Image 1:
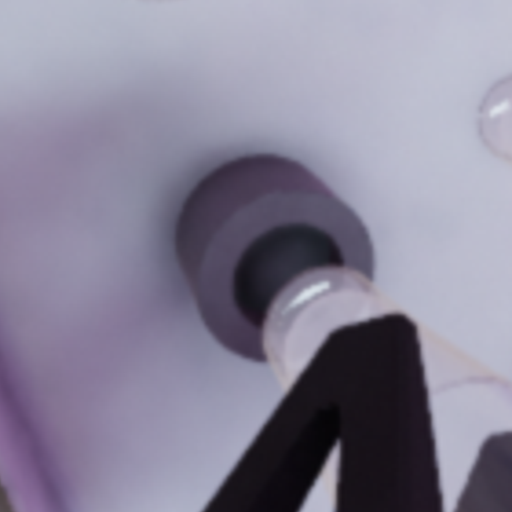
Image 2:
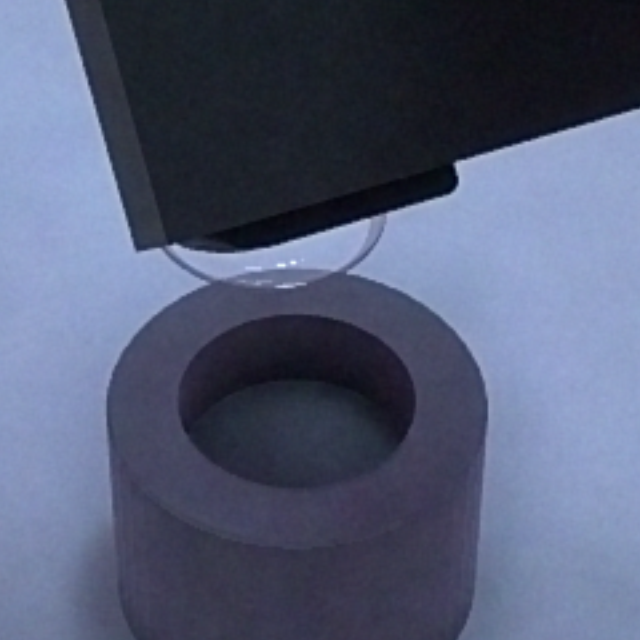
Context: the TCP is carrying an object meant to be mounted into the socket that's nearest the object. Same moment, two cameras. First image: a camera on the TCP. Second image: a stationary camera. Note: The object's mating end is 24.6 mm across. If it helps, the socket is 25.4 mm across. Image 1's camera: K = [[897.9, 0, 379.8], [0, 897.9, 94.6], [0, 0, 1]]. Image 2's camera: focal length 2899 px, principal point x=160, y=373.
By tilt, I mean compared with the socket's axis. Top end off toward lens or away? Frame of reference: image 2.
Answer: away
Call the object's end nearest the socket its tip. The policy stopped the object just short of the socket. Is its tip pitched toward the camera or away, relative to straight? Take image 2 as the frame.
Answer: Its tip is pitched toward the camera.
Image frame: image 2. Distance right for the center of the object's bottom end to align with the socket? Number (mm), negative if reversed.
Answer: 3.1
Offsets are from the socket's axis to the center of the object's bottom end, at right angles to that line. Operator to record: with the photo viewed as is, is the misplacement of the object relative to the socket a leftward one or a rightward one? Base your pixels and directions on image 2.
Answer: Leftward
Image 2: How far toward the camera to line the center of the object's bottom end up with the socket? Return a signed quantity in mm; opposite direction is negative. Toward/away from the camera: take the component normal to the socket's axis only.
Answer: -0.6
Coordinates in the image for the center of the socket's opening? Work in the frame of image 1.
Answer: x=289, y=278
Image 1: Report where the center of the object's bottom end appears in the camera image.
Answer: x=320, y=321
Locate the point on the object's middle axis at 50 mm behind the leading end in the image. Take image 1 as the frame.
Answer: x=441, y=471
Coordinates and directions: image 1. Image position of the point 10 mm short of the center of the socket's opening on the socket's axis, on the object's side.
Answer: x=302, y=297
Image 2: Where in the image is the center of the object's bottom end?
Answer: x=266, y=218
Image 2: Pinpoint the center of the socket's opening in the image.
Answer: x=296, y=398
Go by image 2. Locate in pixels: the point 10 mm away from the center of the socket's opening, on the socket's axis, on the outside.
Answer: x=296, y=333
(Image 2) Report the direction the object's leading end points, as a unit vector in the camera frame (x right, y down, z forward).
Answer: [0.02, 0.72, 0.70]
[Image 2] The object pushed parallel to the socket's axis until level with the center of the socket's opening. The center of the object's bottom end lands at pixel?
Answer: x=267, y=403
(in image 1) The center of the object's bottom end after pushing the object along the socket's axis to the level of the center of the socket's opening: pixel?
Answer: x=282, y=268
